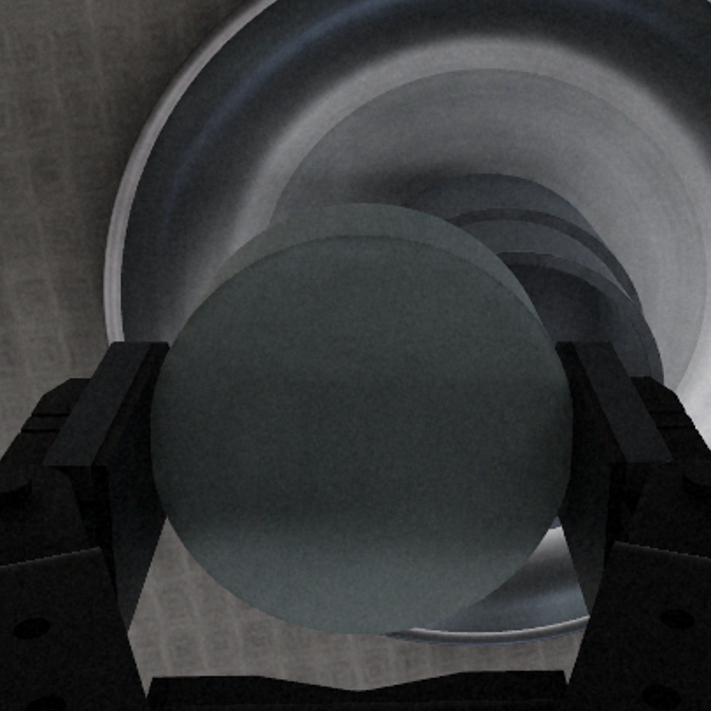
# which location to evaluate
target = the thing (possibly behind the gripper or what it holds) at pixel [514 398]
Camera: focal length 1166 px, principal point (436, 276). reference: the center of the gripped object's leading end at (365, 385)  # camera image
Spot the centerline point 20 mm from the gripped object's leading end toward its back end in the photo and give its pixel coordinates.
(364, 439)

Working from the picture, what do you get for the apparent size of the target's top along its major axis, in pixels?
306 px

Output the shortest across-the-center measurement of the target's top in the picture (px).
278 px

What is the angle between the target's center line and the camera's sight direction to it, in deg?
22°

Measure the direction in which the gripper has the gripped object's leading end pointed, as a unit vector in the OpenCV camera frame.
[-0.05, -0.24, 0.97]

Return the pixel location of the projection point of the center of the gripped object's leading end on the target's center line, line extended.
(520, 421)

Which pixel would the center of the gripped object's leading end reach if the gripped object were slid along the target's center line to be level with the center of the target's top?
(365, 364)

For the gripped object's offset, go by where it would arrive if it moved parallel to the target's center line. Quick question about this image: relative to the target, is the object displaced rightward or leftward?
It's displaced leftward.

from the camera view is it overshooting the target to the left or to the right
to the left

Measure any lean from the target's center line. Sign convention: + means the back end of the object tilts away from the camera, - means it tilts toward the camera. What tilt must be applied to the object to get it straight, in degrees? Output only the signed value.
+2

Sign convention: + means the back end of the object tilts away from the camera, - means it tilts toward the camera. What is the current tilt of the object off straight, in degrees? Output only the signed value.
-2

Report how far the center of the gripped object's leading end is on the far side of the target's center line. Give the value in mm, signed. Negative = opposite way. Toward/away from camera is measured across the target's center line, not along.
-8.5

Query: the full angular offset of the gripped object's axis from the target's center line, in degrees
2°
